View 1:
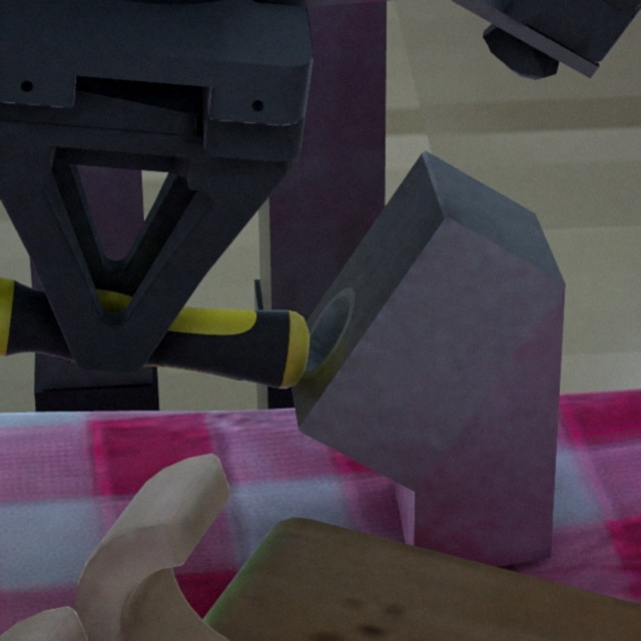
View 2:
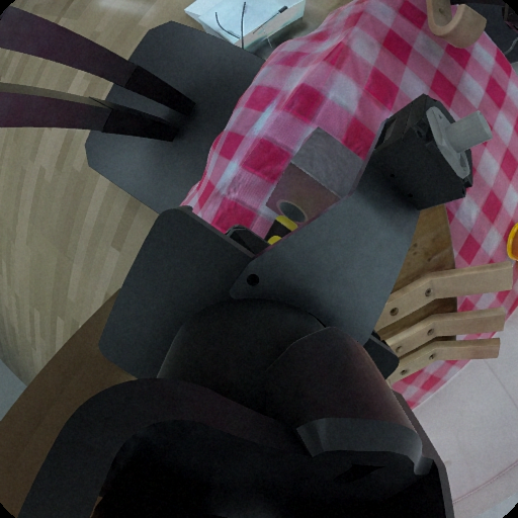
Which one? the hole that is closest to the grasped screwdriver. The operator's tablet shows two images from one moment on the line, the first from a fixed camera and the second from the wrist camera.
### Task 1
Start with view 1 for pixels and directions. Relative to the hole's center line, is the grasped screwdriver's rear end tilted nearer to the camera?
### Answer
no
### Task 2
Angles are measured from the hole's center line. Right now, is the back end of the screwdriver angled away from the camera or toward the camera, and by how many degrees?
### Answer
Away from the camera, 9 degrees
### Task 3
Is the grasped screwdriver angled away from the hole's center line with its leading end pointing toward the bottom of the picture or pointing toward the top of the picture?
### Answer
up
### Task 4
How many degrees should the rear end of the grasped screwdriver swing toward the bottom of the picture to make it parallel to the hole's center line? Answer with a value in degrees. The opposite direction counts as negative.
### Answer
-21
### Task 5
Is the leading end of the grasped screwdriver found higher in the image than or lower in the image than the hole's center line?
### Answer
lower
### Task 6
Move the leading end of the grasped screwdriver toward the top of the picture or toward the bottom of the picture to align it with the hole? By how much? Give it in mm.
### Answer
6.3 mm up
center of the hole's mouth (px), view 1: x=326, y=333
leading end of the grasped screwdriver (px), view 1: x=305, y=351
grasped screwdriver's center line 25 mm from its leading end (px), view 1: x=199, y=339
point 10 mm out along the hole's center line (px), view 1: x=290, y=313
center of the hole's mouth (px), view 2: x=292, y=212
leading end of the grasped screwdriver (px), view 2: x=290, y=220
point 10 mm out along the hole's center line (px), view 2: x=284, y=223
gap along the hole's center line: 2.6 mm
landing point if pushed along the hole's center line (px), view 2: x=292, y=217
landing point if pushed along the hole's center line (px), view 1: x=314, y=356
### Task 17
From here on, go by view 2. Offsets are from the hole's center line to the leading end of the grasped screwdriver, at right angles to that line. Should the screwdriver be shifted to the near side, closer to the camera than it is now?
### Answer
Yes
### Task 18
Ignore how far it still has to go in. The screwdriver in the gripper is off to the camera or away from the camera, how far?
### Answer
Away from the camera, 5.8 mm.
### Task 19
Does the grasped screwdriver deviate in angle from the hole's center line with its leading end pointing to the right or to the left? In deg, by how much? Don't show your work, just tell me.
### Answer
2 deg right
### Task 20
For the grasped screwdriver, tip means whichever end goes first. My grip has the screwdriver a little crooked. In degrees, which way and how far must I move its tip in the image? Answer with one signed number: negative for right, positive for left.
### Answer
2°
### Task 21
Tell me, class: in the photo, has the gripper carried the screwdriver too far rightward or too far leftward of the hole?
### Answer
It has carried it too far rightward.
